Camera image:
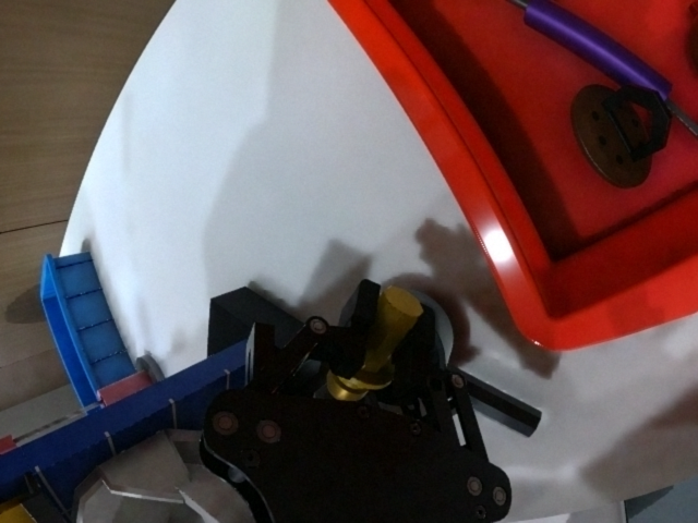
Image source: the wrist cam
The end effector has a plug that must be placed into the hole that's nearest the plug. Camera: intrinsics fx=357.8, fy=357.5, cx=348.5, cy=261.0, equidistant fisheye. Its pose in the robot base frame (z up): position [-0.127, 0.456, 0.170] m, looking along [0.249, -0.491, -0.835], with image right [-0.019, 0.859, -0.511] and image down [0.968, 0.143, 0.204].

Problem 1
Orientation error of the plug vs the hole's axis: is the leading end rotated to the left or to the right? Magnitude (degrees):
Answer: 12° left
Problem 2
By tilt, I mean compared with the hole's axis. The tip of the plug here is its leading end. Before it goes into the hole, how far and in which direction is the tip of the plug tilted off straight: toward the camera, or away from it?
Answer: 5° away from the camera
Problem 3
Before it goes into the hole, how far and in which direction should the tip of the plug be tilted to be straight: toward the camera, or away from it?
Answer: 5° toward the camera
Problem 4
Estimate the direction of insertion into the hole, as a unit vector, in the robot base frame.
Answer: [0.96, -0.27, 0.00]
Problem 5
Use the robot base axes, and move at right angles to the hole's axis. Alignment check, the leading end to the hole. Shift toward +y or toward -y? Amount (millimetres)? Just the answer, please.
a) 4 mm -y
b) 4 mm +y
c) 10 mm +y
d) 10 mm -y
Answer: b
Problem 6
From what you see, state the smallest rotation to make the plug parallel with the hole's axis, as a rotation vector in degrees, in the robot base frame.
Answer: [0, 0, 12]
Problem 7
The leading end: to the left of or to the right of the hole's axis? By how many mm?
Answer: 4 mm left
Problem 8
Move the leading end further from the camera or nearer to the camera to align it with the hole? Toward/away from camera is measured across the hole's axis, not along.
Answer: further
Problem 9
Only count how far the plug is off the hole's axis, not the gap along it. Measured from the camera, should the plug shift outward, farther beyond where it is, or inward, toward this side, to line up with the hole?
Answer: Outward
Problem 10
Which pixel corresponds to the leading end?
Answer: (342, 388)
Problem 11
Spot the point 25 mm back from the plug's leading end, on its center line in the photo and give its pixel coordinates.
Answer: (369, 351)
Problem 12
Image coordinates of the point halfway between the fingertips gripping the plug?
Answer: (387, 312)
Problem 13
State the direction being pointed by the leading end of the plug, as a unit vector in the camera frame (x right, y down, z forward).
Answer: [-0.42, 0.78, 0.46]
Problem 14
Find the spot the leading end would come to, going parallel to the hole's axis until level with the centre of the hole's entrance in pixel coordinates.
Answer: (338, 400)
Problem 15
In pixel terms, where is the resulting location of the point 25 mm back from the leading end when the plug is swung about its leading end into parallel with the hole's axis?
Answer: (358, 343)
